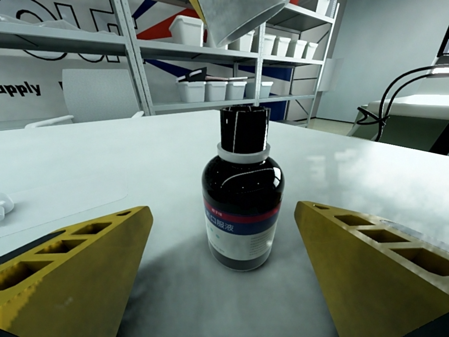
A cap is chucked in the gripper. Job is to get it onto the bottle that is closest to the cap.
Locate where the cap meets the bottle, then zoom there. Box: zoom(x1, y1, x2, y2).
zoom(150, 0, 330, 180)
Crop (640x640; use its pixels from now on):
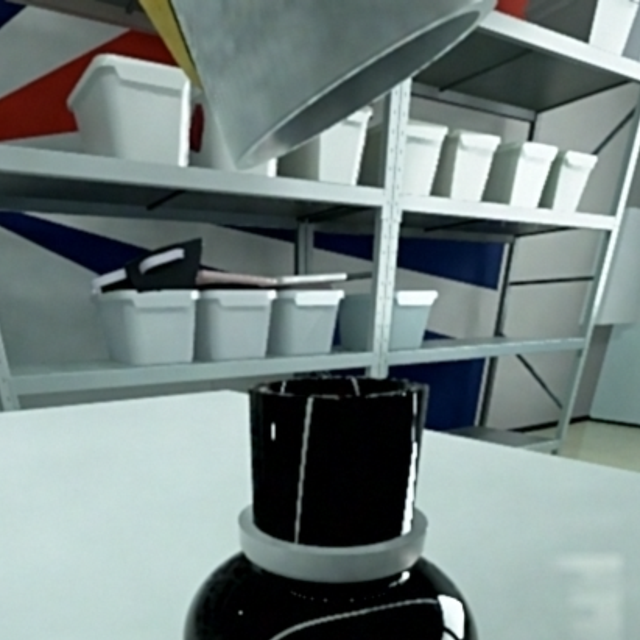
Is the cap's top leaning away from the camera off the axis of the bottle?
no
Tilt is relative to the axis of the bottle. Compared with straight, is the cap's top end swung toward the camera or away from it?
The top end is swung toward the camera.
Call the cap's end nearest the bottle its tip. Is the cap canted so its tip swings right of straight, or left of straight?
Right
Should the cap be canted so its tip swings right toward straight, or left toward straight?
Left
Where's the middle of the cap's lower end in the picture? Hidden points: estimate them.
(354,96)
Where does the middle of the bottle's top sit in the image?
(336,386)
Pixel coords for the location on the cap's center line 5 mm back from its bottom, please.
(337,32)
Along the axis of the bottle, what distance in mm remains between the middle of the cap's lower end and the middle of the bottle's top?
27.6 mm
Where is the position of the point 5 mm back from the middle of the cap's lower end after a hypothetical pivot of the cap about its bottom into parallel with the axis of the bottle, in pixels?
(357,27)
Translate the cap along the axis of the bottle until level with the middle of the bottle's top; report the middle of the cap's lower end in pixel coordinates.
(340,387)
